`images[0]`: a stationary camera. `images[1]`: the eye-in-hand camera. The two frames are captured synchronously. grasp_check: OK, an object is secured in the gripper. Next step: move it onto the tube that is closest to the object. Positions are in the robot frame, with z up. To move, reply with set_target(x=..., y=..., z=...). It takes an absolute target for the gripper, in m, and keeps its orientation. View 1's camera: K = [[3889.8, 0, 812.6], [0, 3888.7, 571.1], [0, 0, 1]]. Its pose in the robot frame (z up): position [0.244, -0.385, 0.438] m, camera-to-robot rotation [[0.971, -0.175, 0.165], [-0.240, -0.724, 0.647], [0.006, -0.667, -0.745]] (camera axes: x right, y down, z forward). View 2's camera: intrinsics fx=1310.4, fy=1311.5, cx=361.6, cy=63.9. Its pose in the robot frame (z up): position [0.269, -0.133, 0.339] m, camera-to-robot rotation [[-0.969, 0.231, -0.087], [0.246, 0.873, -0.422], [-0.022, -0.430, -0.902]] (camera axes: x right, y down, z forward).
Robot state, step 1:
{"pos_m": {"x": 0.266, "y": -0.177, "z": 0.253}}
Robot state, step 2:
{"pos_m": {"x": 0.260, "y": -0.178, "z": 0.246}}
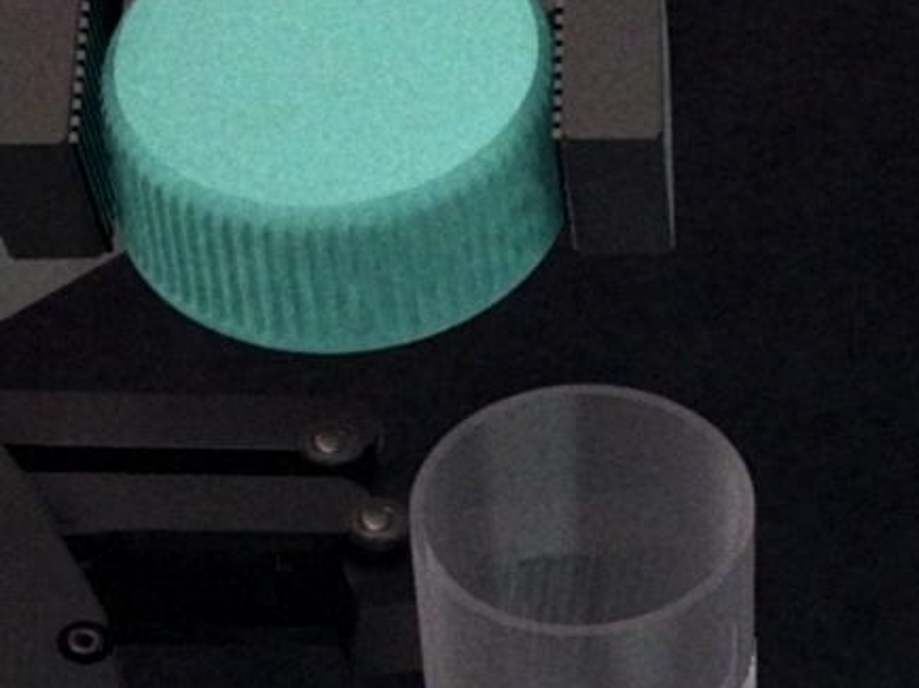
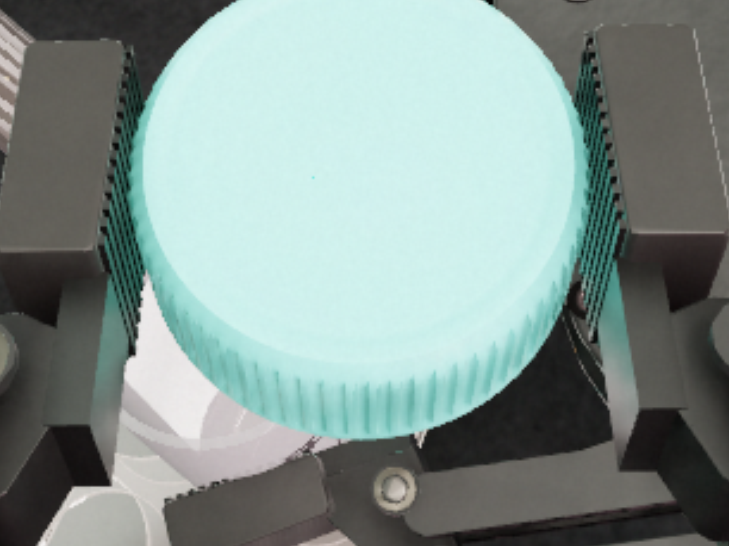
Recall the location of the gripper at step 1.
{"x": 0.266, "y": -0.177, "z": 0.253}
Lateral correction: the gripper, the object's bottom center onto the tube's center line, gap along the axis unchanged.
set_target(x=0.276, y=-0.184, z=0.246)
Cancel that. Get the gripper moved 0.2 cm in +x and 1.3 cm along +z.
set_target(x=0.262, y=-0.178, z=0.259)
